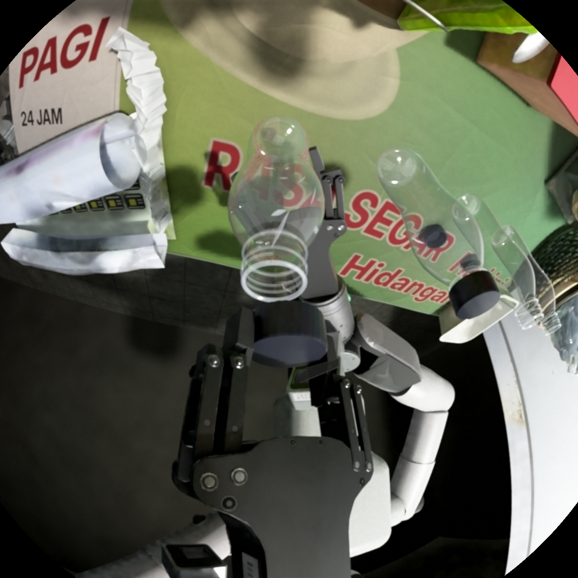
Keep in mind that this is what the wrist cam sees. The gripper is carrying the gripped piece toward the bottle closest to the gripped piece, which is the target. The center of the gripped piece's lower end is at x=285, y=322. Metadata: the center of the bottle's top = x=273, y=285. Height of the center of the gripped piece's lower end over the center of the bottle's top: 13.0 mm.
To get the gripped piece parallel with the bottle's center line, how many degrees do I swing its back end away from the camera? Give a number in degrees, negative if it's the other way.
3
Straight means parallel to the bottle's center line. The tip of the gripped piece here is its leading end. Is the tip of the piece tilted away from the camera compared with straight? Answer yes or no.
yes
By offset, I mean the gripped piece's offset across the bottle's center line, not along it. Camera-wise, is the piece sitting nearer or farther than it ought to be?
farther
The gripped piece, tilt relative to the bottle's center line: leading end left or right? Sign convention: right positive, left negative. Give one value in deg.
-1
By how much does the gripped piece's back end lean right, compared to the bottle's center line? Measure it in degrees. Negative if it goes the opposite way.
1
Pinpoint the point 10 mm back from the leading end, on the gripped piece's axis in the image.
x=286, y=339
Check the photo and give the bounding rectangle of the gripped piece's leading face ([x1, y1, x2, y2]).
[247, 299, 324, 340]
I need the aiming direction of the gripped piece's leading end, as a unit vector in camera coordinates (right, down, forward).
[-0.03, -0.78, 0.63]
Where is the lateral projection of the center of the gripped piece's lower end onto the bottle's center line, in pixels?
x=273, y=307
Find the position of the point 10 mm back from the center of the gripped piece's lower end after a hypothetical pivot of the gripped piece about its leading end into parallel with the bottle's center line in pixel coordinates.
x=285, y=340
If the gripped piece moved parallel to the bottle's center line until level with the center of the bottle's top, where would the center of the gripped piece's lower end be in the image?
x=285, y=301
